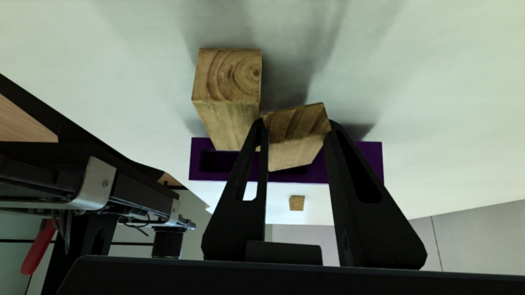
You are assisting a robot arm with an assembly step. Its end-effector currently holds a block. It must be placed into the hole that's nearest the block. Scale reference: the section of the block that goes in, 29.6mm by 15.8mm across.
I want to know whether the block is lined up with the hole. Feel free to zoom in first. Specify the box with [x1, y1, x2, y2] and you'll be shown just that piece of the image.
[220, 90, 320, 190]
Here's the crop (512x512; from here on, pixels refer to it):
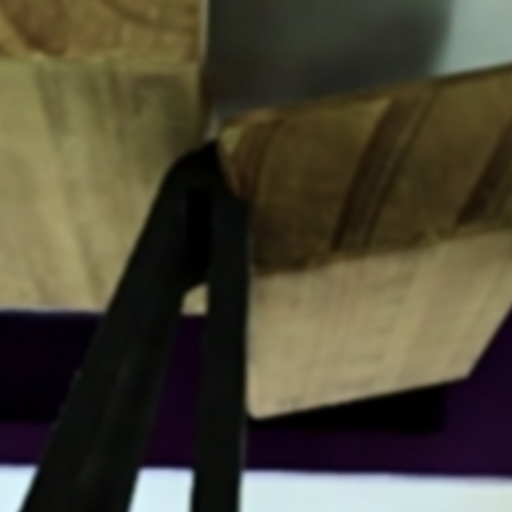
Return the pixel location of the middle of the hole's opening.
(334, 369)
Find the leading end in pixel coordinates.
(346, 343)
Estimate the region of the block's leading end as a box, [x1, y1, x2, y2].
[225, 267, 470, 421]
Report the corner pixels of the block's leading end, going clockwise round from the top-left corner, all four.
(225, 308), (440, 267), (470, 378), (249, 421)
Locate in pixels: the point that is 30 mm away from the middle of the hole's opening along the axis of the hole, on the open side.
(358, 340)
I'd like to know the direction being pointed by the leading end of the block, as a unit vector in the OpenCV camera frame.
[0.02, 0.31, 0.95]
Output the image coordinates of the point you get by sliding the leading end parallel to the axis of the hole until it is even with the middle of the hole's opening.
(342, 348)
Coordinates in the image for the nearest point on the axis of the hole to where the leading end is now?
(338, 364)
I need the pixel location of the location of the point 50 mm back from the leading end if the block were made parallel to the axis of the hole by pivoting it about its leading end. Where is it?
(398, 275)
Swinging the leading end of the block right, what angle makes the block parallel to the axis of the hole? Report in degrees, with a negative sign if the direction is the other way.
-1
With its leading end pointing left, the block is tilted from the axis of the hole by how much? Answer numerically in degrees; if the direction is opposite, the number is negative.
-1
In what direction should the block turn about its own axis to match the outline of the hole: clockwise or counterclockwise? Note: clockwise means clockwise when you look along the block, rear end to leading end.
Clockwise
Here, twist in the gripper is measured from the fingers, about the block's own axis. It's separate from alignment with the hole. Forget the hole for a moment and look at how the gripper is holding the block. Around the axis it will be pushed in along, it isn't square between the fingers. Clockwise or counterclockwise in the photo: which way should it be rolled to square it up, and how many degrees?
clockwise, 13 degrees
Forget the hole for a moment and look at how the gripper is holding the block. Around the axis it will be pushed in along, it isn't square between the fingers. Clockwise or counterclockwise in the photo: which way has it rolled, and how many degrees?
counterclockwise, 13 degrees
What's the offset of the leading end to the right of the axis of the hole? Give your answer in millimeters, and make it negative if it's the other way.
1.1
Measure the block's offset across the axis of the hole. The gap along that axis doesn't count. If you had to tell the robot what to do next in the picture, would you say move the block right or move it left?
I'd say move it left.
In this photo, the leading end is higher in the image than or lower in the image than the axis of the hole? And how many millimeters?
Higher, 2.9 mm
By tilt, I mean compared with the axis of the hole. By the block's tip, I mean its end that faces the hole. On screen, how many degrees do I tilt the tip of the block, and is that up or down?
8°, up
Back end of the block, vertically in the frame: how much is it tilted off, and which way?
8°, up
